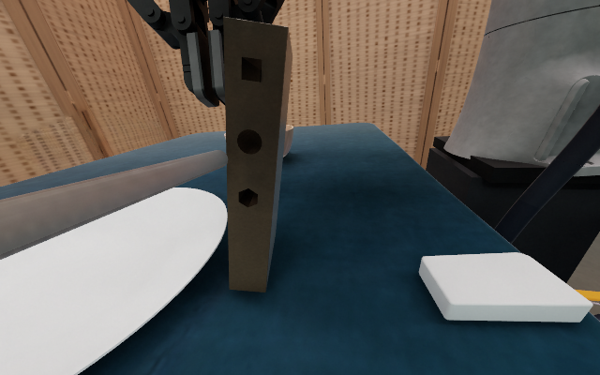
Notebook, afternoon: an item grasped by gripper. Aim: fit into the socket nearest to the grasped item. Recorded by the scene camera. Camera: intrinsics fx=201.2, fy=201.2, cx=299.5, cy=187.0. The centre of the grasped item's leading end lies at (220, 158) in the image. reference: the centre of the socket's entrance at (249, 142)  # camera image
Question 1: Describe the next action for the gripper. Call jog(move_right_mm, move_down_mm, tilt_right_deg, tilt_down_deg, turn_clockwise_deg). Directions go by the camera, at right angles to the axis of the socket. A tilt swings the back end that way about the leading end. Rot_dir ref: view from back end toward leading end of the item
jog(7.0, -2.6, 4, 8, 0)
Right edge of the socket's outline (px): (262, 142)
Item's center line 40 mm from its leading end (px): (101, 196)
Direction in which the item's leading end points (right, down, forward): [0.07, -0.28, 0.96]
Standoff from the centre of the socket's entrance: 14.1 mm
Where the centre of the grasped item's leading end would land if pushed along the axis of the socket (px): (232, 148)
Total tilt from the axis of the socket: 9°
